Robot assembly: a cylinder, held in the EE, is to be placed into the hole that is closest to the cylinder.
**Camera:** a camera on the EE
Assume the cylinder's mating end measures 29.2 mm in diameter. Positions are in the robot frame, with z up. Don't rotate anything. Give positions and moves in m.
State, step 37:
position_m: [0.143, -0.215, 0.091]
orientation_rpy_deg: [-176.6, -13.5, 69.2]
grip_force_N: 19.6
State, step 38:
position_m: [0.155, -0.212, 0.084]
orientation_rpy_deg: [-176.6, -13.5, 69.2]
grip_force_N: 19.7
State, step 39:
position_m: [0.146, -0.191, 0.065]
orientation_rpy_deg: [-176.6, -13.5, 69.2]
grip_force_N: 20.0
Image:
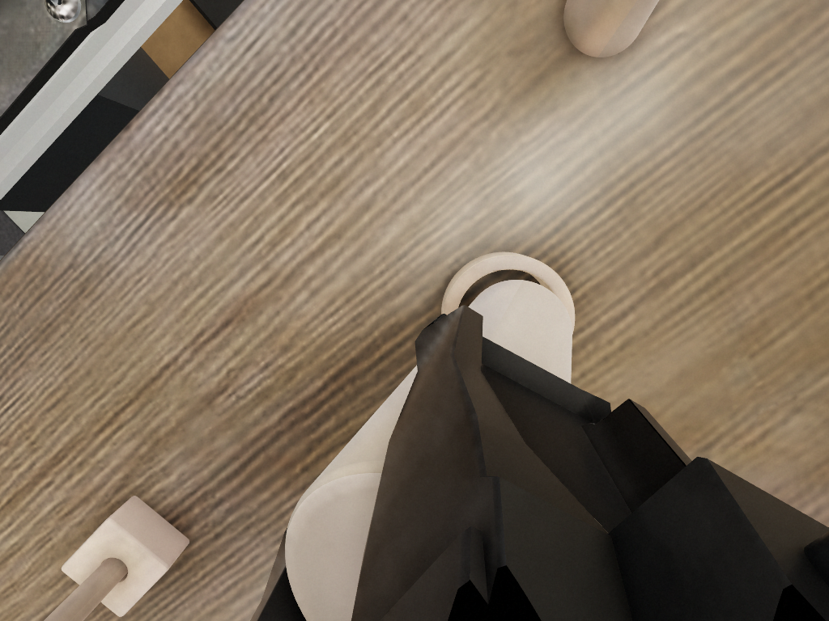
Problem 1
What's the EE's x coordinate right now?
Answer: 0.146 m

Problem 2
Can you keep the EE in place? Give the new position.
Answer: [0.146, -0.191, 0.065]

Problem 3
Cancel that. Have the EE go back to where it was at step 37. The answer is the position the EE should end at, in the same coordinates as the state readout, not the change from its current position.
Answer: [0.143, -0.215, 0.091]
